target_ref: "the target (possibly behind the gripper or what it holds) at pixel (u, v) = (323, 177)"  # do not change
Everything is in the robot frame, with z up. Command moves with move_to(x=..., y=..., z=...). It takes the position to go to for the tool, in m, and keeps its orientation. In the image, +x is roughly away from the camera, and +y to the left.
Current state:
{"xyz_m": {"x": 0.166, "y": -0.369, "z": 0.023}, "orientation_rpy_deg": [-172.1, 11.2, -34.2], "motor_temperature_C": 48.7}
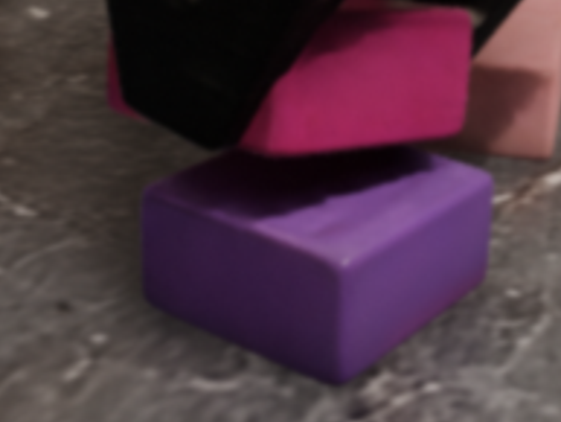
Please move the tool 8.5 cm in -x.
move_to(x=0.081, y=-0.369, z=0.023)

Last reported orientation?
[-172.1, 11.2, -34.2]
